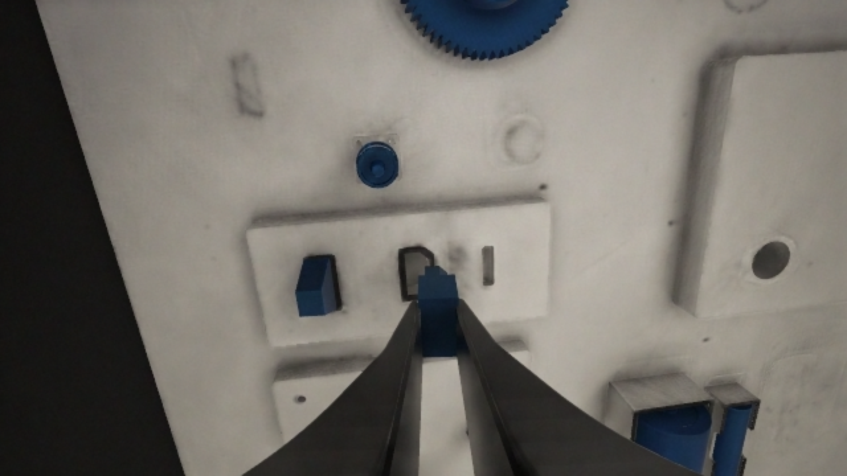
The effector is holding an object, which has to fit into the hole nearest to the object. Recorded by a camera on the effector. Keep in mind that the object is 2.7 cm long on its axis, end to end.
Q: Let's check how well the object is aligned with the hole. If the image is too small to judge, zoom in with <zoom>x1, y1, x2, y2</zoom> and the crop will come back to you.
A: <zoom>350, 170, 500, 320</zoom>
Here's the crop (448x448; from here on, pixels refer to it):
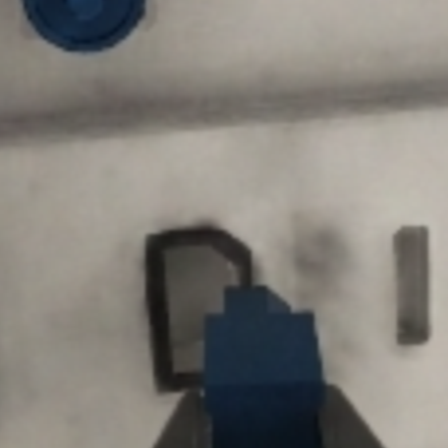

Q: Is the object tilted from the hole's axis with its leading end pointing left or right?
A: Right

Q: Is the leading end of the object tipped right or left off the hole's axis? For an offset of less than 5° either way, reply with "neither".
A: Right

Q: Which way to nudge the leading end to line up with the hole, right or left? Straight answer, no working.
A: Left

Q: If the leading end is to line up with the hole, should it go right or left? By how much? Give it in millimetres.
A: Left, 5.2 mm

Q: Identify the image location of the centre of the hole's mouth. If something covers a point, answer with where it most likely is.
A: [204, 309]

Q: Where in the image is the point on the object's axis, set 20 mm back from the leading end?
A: [264, 438]

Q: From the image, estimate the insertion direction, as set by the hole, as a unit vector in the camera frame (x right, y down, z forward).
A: [-0.12, -0.30, 0.95]

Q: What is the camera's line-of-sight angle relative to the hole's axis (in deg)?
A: 23°

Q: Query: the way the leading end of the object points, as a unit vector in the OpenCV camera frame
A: [0.00, -0.37, 0.93]

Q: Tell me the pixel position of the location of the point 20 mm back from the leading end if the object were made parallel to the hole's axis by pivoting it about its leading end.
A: [286, 426]

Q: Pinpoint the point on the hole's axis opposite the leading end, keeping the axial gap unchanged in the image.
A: [216, 354]

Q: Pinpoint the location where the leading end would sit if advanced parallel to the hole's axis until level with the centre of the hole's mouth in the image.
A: [242, 303]
